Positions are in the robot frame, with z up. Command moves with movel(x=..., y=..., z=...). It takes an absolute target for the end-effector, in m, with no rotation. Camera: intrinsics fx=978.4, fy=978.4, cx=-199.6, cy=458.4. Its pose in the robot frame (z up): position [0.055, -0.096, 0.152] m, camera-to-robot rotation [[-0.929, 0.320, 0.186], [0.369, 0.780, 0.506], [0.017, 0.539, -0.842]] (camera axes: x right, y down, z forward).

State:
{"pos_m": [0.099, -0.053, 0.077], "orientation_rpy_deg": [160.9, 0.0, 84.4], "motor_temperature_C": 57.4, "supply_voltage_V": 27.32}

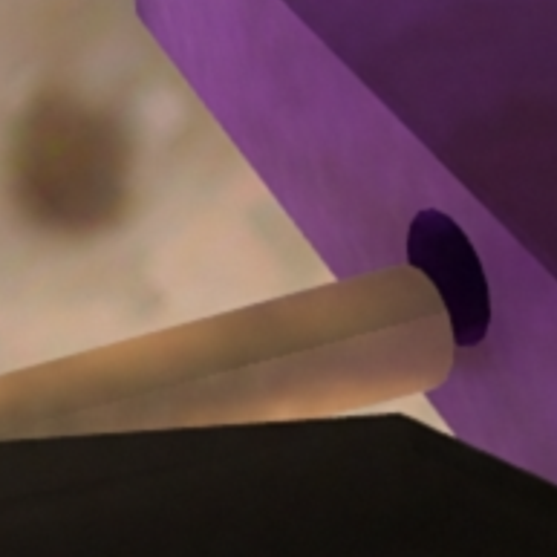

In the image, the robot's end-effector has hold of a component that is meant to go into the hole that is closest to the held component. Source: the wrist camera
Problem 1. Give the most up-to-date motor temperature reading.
57.4 C
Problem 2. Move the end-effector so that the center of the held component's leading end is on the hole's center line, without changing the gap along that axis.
movel(x=0.099, y=-0.056, z=0.076)
